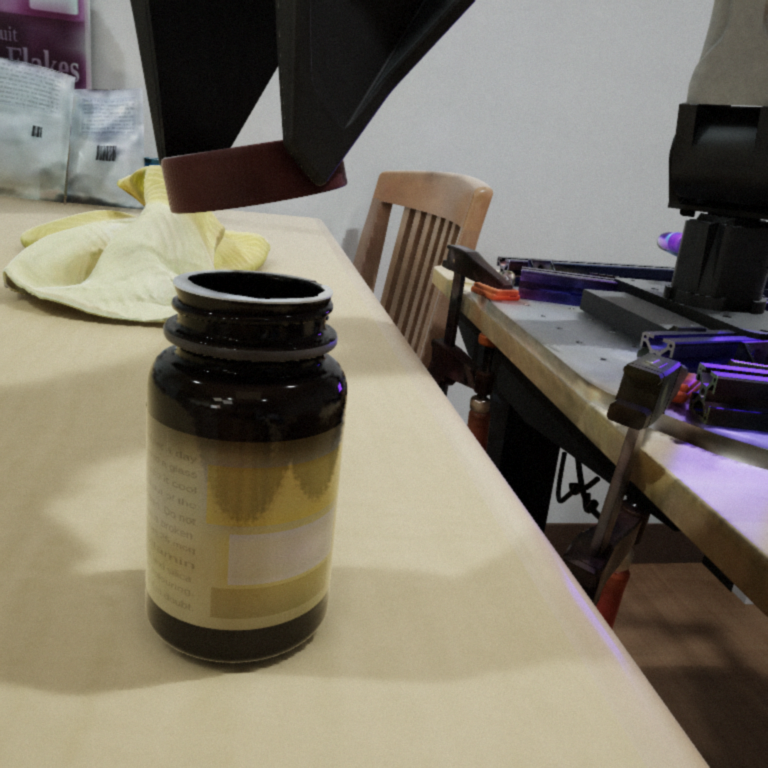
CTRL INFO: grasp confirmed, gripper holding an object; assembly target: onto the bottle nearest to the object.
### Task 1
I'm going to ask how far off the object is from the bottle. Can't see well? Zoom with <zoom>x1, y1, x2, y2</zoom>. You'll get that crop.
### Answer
<zoom>80, 60, 420, 400</zoom>
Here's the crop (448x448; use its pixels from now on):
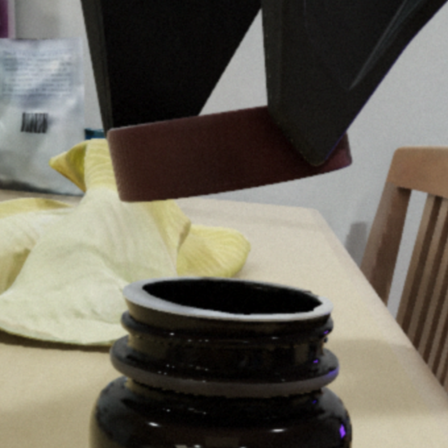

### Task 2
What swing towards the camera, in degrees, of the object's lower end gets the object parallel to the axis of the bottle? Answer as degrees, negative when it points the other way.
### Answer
0

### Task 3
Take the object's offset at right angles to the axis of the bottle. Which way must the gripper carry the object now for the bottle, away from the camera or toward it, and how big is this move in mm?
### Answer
Toward the camera, 6.8 mm.

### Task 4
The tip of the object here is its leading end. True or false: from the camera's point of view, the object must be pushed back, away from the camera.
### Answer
False

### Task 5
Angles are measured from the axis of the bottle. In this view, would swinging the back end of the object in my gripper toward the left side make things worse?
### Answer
Yes

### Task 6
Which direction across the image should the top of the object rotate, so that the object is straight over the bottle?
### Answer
Right

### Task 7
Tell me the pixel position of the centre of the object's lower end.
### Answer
[237, 181]

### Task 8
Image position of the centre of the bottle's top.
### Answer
[230, 294]

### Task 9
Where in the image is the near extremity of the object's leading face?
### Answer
[237, 190]

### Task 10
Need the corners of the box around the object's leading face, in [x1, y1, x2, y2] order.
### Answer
[119, 162, 352, 202]

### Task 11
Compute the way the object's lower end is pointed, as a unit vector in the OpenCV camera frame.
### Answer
[0.14, 0.93, 0.34]

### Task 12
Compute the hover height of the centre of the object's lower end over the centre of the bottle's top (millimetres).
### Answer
18.8

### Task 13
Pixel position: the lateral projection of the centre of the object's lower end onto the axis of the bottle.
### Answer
[235, 183]

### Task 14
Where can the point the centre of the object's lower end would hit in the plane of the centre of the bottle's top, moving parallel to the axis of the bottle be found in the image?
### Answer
[232, 287]
